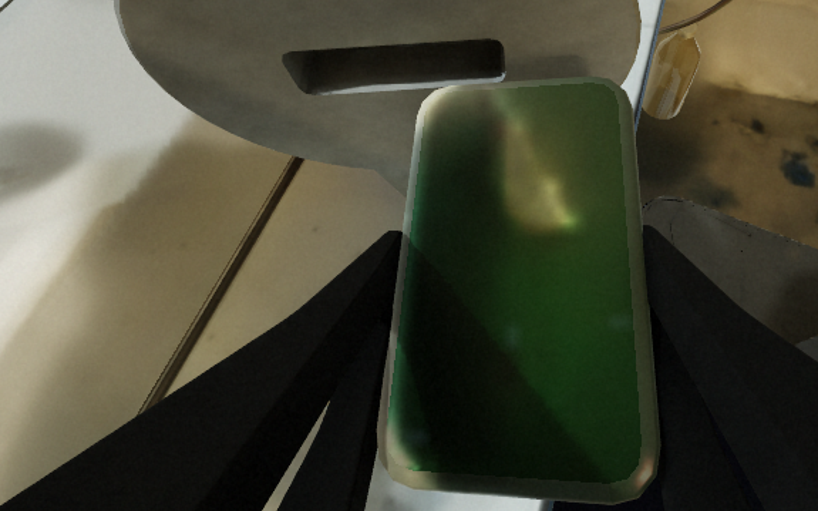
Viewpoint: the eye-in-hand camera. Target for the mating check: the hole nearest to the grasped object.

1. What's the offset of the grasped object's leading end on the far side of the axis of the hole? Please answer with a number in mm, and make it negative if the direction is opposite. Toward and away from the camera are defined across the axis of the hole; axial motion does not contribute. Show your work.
Leading end at (525, 91), hole at (397, 68)
Gap along the axis ≈ 8.6 mm
Pushed straight in, it lands at (522, 61)
Its miss has a component of 6.0 px closer to the camera
Scale that way ≈ 2.44 px/mm
Offset = 6.0 / 2.44 = 2.5 mm
Final answer: -2.5
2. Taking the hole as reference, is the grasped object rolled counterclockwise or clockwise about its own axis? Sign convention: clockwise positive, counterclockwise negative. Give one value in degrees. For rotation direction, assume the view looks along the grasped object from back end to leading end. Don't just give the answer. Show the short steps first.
Across its leading end, its midline runs from (441, 96) to (614, 85)
Matched to the hole, that would run from (437, 89) to (613, 92)
So it's rolled about 10° counterclockwise
Final answer: -10
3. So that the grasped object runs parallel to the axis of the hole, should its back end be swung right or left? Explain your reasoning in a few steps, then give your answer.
Leading end at (525, 91)
50 mm back along its center line: (519, 326)
If it were straight, that would be at (545, 322)
The difference has a component of 23.1 px left
At about 5.37 px/mm, that's 23.1 / 5.37 = 4.3 mm
Its back end leans asin(4.3 / 50) = 5° that way, so its leading end points right
Final answer: right
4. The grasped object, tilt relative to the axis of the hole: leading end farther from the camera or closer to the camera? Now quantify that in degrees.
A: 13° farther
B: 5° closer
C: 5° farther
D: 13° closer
B
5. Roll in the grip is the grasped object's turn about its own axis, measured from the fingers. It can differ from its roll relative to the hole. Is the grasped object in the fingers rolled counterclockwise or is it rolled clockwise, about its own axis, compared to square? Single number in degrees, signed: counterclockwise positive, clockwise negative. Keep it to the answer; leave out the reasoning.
+10
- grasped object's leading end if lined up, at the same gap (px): (395, 98)
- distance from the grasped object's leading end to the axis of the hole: 30.0 mm
